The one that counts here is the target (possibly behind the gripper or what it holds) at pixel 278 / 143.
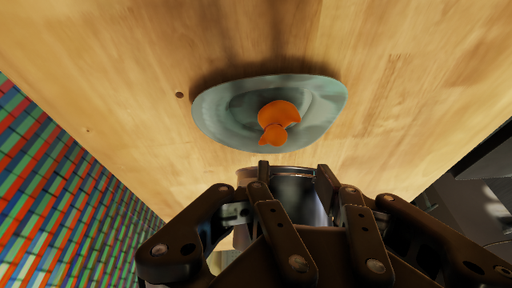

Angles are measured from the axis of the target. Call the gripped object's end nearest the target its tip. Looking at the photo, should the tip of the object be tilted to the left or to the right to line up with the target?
To the left.
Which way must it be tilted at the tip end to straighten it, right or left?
left
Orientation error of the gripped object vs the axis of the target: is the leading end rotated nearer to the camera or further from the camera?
nearer
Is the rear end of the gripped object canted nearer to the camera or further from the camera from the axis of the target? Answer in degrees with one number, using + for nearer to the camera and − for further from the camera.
-20
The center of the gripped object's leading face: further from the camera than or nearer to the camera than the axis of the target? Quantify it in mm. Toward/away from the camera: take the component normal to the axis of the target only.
8.8 mm further
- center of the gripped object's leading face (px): (283, 174)
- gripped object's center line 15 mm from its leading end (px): (282, 190)
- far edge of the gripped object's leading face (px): (287, 181)
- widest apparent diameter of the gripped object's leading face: 98 px
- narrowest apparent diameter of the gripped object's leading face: 17 px
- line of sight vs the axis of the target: 52 degrees
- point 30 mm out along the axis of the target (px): (282, 167)
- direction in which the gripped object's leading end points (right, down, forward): [0.05, -0.95, 0.30]
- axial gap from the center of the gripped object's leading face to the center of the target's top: 33.4 mm
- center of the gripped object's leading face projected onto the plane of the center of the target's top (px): (278, 148)
